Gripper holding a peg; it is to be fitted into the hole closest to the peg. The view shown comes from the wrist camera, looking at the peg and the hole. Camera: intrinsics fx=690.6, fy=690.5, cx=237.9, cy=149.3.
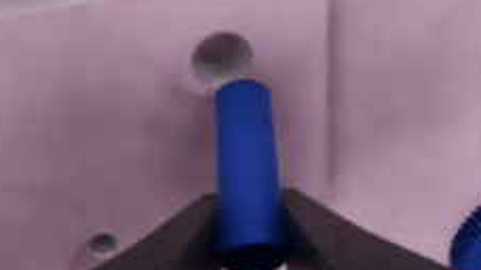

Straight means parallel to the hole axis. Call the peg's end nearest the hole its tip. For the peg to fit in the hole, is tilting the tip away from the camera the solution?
Yes
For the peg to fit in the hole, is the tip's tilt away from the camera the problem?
No
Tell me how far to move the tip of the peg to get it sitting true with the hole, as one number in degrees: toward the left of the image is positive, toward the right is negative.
15°
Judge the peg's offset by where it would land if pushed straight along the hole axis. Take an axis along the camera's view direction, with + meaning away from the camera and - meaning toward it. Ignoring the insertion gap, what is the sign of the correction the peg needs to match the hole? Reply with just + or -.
-
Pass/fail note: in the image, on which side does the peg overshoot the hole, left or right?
Right
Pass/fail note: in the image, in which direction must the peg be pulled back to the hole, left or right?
Left
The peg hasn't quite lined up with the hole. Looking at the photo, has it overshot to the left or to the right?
It has overshot to the right.
